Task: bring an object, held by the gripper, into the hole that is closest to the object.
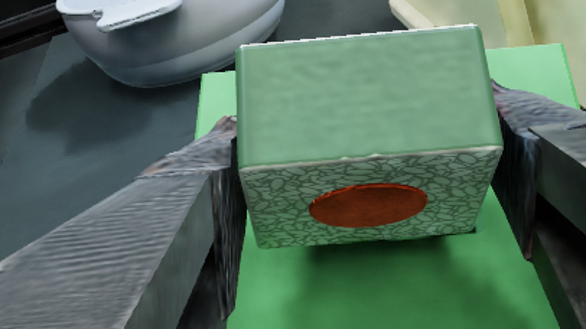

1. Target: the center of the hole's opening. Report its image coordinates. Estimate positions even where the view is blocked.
(375, 186)

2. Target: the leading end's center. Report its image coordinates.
(359, 182)

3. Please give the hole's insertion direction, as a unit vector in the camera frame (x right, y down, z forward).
[0.11, 0.68, 0.73]

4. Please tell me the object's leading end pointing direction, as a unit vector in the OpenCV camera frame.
[0.02, 0.52, 0.85]

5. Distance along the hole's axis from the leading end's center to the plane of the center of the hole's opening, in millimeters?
9.3 mm

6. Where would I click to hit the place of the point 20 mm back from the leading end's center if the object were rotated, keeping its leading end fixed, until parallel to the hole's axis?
(348, 117)

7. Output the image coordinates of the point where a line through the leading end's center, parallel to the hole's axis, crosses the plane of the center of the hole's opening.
(364, 208)

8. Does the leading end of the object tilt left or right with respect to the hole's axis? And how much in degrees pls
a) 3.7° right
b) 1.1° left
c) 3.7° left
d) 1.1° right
c

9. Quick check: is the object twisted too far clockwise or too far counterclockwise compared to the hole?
counterclockwise

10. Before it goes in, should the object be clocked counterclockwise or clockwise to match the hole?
clockwise

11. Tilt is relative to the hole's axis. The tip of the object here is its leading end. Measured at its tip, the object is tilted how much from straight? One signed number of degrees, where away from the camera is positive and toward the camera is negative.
+11.9°

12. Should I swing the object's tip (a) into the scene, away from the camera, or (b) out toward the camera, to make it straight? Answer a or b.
b

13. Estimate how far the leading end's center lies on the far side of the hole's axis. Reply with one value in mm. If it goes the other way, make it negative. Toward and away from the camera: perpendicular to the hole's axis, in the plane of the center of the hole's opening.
-4.4

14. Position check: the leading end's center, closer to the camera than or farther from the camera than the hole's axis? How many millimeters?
4.4 mm closer

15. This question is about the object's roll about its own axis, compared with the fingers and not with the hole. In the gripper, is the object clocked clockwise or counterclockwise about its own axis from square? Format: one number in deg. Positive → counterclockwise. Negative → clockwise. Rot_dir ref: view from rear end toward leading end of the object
-0.9
